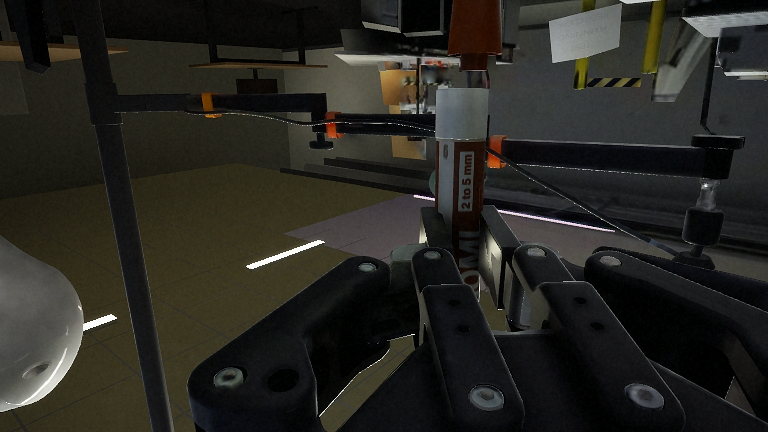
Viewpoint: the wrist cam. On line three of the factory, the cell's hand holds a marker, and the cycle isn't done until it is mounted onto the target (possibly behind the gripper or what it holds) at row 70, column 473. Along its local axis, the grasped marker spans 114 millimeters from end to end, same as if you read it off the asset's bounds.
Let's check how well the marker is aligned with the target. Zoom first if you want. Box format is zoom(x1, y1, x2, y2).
zoom(380, 40, 530, 190)
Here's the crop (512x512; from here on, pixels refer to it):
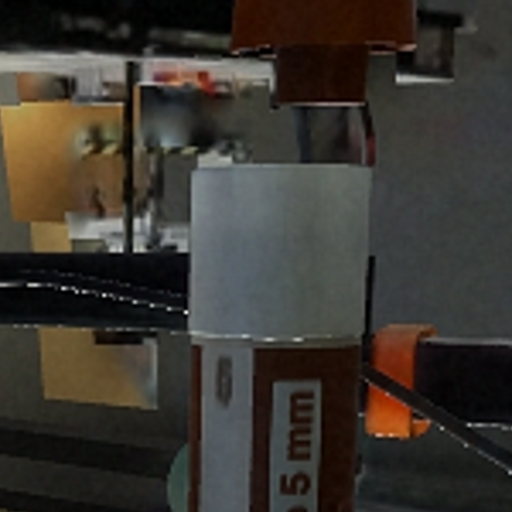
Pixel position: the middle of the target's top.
(320, 104)
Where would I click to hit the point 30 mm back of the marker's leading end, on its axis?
(271, 463)
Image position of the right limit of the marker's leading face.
(371, 166)
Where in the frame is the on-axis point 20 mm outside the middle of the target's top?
(313, 302)
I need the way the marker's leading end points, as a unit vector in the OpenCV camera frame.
[-0.01, -0.97, -0.23]
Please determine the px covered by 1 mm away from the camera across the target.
0.3
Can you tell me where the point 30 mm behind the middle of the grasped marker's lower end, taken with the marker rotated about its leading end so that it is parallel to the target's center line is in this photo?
(271, 461)
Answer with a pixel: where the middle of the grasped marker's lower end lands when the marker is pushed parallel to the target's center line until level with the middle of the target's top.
(282, 103)
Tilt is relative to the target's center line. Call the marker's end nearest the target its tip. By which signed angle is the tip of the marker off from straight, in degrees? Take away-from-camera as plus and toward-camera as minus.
+3°
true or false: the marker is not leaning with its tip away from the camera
false
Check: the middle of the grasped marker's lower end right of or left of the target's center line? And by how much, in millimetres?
Left, 3.8 mm
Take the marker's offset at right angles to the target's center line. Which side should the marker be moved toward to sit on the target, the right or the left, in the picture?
right
